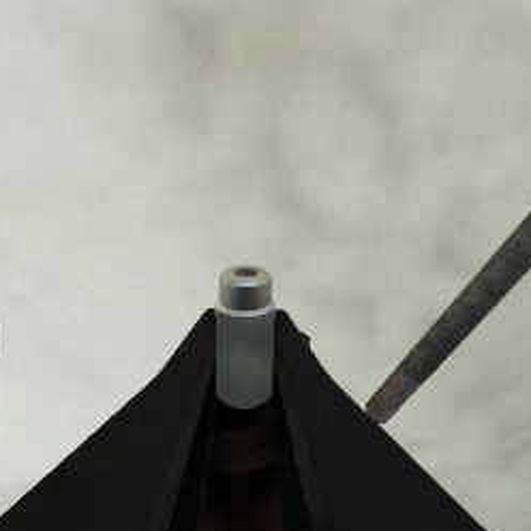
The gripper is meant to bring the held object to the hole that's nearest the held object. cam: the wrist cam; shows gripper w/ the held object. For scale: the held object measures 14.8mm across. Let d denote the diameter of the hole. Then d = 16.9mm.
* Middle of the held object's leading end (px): [244, 394]
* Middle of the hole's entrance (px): [237, 400]
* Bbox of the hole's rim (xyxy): [205, 375, 269, 428]
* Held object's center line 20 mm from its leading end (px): [244, 325]
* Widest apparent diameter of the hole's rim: 64 px
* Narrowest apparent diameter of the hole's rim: 53 px
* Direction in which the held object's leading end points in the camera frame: [-0.02, 0.97, 0.23]
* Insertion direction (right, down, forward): [-0.03, 0.90, 0.44]
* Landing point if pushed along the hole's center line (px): [244, 401]
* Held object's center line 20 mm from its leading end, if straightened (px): [245, 336]
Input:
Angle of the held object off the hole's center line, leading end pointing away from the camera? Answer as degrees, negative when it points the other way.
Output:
-13
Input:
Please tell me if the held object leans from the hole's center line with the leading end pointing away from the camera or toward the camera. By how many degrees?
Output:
13 degrees toward
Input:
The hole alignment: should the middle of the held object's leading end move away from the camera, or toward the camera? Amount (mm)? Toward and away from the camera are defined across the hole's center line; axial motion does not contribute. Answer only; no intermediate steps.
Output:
0.4 mm away
